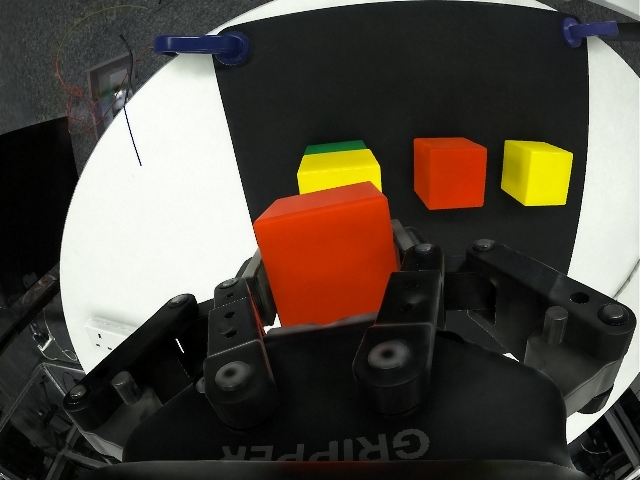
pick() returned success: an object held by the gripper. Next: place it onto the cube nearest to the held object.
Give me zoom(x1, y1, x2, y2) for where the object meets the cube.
zoom(170, 140, 440, 410)
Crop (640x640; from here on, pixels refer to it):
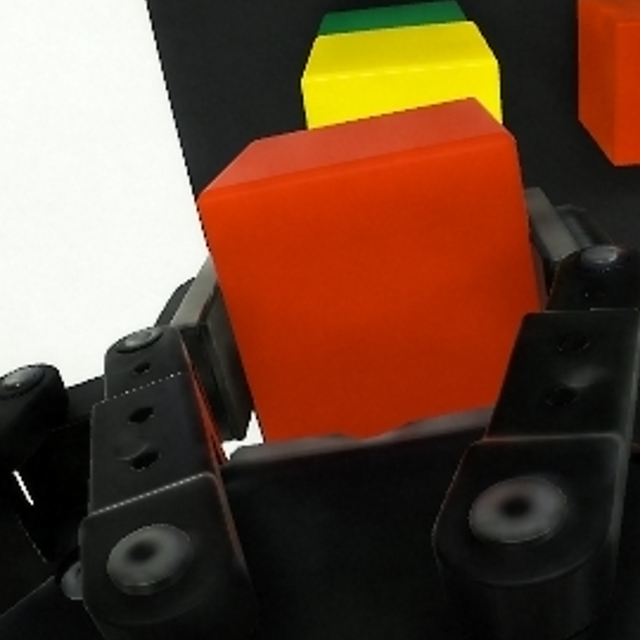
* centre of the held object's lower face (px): (385, 228)
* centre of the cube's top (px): (408, 160)
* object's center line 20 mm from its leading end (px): (385, 257)
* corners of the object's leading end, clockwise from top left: (248, 141), (477, 94), (513, 310), (301, 349)
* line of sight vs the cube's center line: 21 degrees
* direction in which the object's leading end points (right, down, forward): [0.04, -0.29, 0.95]
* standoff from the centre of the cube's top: 34.0 mm
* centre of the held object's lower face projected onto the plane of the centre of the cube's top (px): (384, 169)

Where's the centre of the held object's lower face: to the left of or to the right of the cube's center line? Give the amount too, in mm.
6.4 mm left

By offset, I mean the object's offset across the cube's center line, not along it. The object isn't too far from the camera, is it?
Yes, it is.

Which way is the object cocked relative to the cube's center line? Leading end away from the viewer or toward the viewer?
away

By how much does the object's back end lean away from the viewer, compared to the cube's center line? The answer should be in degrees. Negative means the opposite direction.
-10

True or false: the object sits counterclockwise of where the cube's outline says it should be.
True.

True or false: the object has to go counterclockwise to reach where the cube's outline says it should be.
False.
